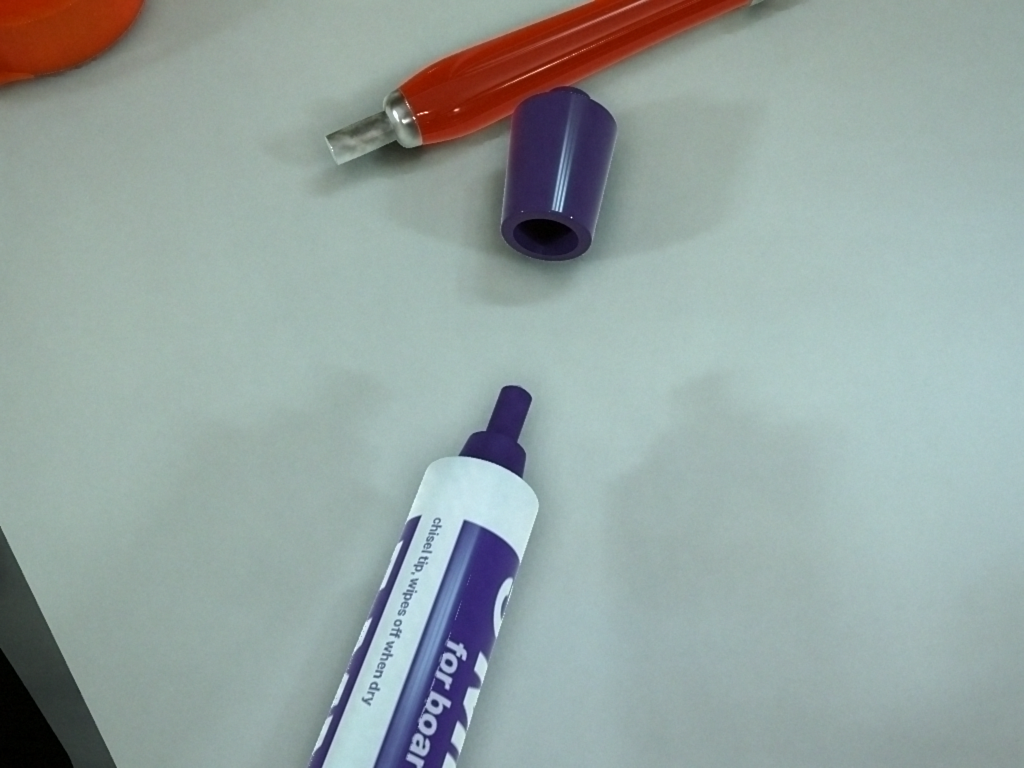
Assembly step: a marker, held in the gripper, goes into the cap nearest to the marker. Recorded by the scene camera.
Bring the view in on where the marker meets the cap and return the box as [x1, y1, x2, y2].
[340, 100, 910, 670]
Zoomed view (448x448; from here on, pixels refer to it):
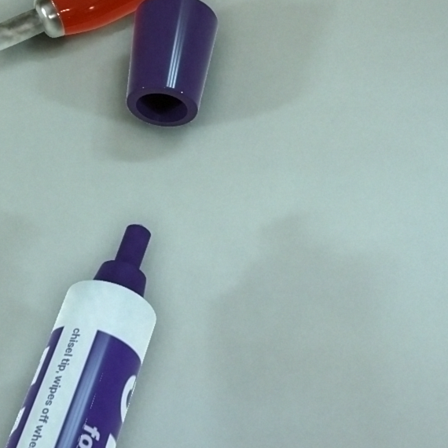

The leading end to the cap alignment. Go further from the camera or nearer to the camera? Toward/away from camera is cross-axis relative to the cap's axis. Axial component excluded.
Further

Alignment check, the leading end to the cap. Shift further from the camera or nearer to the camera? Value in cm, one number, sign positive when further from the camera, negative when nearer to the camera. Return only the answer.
0.75

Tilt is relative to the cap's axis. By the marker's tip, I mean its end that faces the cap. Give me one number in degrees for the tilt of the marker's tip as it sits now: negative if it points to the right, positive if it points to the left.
-8°

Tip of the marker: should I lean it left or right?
Left.

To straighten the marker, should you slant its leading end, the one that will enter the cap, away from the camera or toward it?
toward

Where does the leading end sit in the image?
(141, 224)

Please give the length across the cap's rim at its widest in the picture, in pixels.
52

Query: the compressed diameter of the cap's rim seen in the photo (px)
28

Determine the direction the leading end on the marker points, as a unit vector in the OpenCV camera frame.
[0.29, -0.78, 0.56]

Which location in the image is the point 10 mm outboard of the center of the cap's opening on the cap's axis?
(154, 148)

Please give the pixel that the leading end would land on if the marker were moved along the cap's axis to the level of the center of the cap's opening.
(164, 88)

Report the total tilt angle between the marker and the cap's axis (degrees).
13
